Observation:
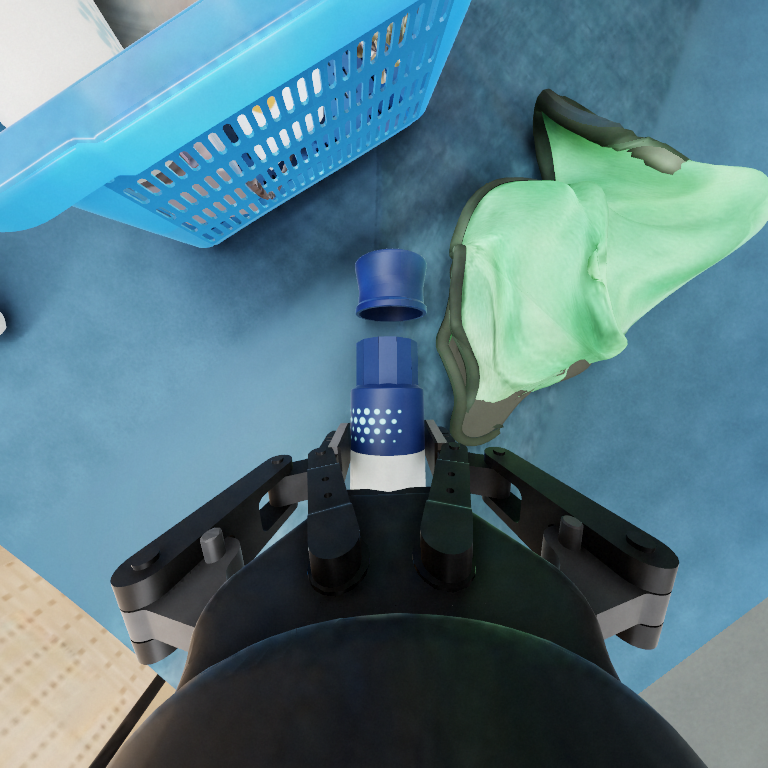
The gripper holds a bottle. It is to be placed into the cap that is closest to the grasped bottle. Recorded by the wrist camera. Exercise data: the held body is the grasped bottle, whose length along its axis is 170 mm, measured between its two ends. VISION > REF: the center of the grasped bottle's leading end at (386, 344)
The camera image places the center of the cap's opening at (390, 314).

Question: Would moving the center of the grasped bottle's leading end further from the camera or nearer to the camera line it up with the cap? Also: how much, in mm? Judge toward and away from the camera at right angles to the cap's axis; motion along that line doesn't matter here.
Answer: Unclear from this view: probably between 4 mm nearer and 8 mm further. I'd look again from closer, or from another side.
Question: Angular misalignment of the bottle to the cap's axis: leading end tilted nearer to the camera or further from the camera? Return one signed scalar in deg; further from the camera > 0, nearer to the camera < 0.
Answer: 8
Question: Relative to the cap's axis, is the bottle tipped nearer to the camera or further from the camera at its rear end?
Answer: nearer
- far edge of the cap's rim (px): (390, 321)
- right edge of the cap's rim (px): (422, 314)
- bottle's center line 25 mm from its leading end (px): (386, 380)
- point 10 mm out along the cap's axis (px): (391, 329)
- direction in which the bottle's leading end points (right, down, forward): [-0.01, -1.00, 0.07]
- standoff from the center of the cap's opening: 20 mm
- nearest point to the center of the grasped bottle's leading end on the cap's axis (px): (391, 344)
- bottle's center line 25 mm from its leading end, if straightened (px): (386, 380)
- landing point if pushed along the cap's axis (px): (386, 314)
